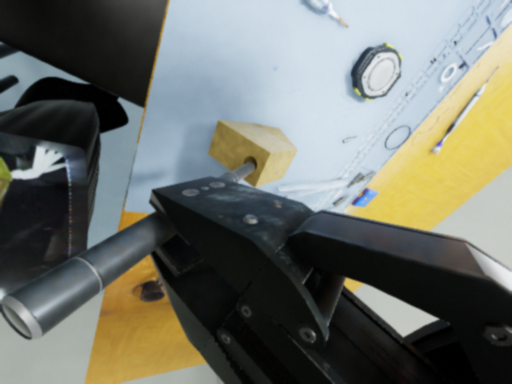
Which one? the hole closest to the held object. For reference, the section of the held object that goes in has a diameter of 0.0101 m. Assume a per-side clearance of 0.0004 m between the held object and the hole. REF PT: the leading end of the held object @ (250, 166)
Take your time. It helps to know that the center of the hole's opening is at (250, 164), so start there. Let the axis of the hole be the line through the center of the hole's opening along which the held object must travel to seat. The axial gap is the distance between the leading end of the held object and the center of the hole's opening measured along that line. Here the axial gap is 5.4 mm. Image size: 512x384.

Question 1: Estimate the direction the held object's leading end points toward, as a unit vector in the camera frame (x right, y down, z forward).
[0.34, -0.34, 0.88]
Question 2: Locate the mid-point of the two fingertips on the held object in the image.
(179, 205)
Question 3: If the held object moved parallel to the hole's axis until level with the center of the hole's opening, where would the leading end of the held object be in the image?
(255, 165)
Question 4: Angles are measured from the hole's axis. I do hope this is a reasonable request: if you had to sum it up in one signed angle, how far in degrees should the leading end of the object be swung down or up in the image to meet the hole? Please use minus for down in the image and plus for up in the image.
-9°
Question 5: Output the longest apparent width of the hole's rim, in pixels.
16 px
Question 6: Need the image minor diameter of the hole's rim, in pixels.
13 px
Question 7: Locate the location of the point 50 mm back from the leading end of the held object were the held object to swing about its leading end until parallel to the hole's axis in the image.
(192, 178)
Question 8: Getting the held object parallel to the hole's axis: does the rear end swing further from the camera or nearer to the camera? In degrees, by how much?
further, 10°
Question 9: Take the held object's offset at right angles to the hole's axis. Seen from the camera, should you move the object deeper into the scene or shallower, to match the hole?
Deeper
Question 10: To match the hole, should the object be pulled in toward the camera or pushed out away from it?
Pushed out
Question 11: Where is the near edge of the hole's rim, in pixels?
(256, 162)
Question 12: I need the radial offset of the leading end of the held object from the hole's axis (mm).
4 mm
